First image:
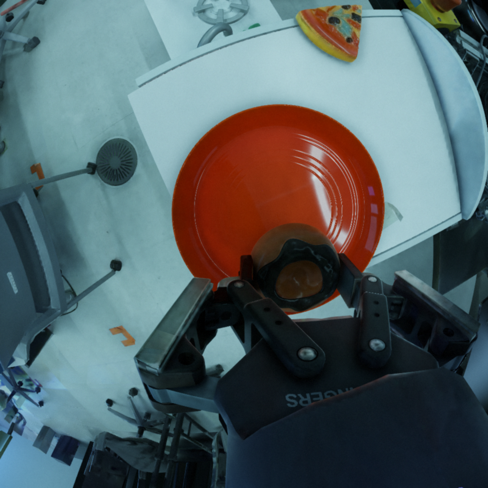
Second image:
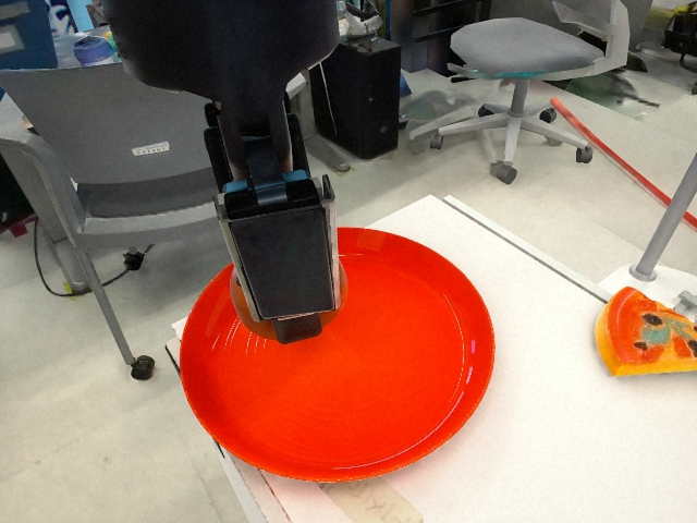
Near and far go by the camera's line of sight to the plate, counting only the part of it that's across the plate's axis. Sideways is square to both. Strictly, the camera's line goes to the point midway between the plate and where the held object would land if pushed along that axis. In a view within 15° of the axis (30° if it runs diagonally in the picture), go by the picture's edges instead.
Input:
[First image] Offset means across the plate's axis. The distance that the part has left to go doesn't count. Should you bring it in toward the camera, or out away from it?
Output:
In toward the camera
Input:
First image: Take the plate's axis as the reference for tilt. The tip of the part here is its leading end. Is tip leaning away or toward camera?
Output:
toward
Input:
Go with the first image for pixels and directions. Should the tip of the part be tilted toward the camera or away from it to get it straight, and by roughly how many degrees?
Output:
Away from the camera, 4.5°
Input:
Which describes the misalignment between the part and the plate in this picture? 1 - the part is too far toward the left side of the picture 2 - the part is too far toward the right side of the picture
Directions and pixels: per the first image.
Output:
1
